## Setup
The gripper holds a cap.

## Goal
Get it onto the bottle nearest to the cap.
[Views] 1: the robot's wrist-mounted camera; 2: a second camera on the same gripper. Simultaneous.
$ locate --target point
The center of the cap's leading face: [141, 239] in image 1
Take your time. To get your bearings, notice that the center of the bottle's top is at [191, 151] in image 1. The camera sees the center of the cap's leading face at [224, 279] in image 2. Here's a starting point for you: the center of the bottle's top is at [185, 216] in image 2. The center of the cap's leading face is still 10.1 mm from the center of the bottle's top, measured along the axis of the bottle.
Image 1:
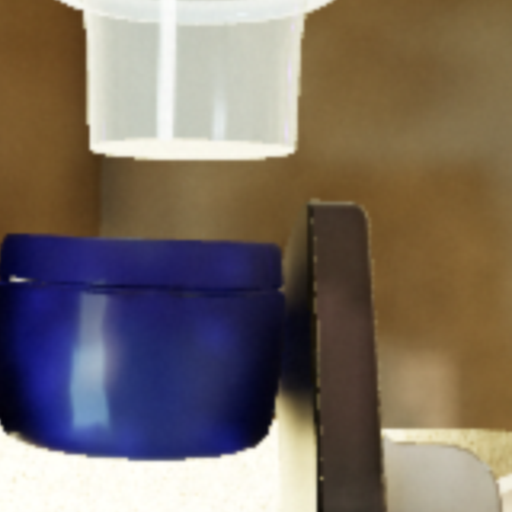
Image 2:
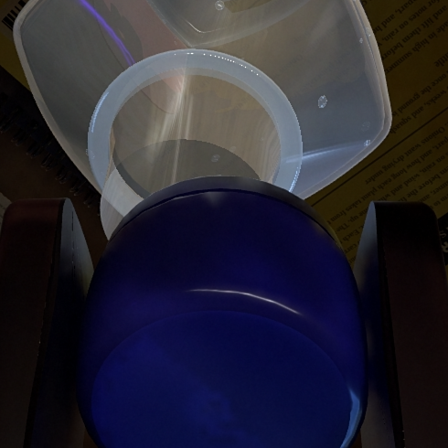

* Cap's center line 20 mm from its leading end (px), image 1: [133, 421]
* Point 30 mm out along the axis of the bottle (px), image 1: [185, 418]
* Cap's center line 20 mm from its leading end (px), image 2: [220, 397]
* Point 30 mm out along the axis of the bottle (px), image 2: [162, 377]
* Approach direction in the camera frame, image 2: [0.07, -0.47, 0.88]
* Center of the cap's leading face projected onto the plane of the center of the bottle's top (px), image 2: [226, 233]
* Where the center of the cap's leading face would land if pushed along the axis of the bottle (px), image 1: [144, 147]
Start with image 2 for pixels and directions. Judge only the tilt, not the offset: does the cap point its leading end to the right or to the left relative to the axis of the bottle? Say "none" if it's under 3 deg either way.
none
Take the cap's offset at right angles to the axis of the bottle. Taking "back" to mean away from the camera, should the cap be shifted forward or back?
forward
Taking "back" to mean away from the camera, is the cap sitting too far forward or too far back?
too far back
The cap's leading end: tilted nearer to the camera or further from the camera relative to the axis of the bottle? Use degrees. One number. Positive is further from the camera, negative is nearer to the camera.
+0.8
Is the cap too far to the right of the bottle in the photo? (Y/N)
Y
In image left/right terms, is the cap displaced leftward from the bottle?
No
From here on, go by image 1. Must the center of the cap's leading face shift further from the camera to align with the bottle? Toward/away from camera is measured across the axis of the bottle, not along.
Yes
